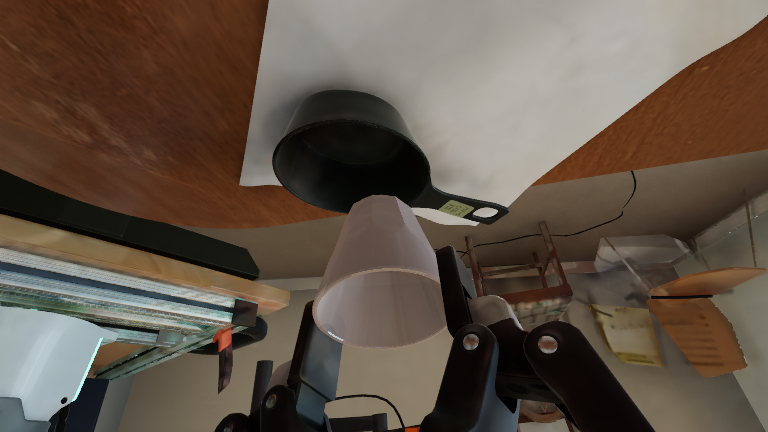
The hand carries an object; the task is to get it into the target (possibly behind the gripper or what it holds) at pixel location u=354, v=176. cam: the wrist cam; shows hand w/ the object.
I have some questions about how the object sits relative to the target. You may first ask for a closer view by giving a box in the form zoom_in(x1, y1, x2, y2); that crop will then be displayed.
zoom_in(160, 50, 500, 390)
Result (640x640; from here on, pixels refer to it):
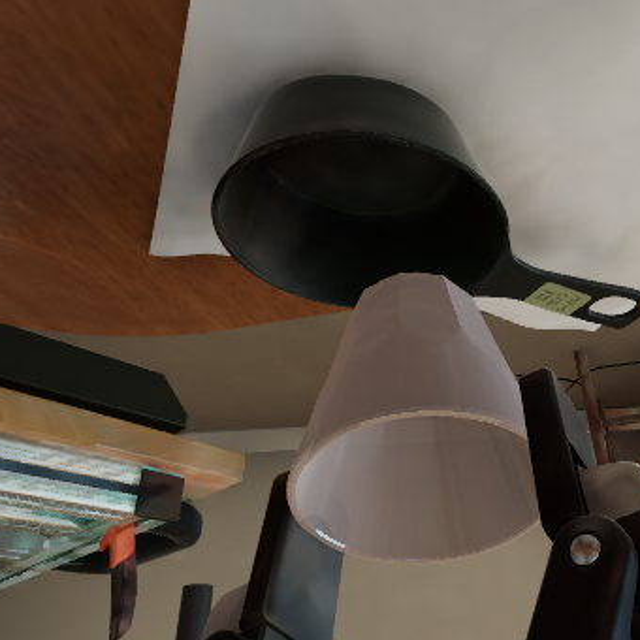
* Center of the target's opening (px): x=366, y=237
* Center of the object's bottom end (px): x=413, y=319
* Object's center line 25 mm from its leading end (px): x=417, y=385
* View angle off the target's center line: 51°
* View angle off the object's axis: 42°
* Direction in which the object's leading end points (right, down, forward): [-0.05, -0.66, 0.75]
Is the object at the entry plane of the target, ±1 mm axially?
No
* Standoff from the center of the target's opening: 30.7 mm
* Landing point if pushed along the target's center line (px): x=409, y=233
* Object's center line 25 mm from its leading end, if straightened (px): x=418, y=400
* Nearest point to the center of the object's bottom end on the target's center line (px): x=366, y=323
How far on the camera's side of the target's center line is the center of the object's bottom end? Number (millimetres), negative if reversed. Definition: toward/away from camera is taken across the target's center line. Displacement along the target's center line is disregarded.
1.4
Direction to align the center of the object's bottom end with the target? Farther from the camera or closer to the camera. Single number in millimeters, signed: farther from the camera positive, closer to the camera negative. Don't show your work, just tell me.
1.4
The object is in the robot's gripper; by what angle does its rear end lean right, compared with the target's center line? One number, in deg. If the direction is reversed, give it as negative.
0
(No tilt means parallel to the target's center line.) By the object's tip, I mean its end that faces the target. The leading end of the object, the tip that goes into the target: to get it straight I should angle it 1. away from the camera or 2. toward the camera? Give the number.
2
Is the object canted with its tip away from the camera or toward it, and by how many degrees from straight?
Tip away from the camera, 16°
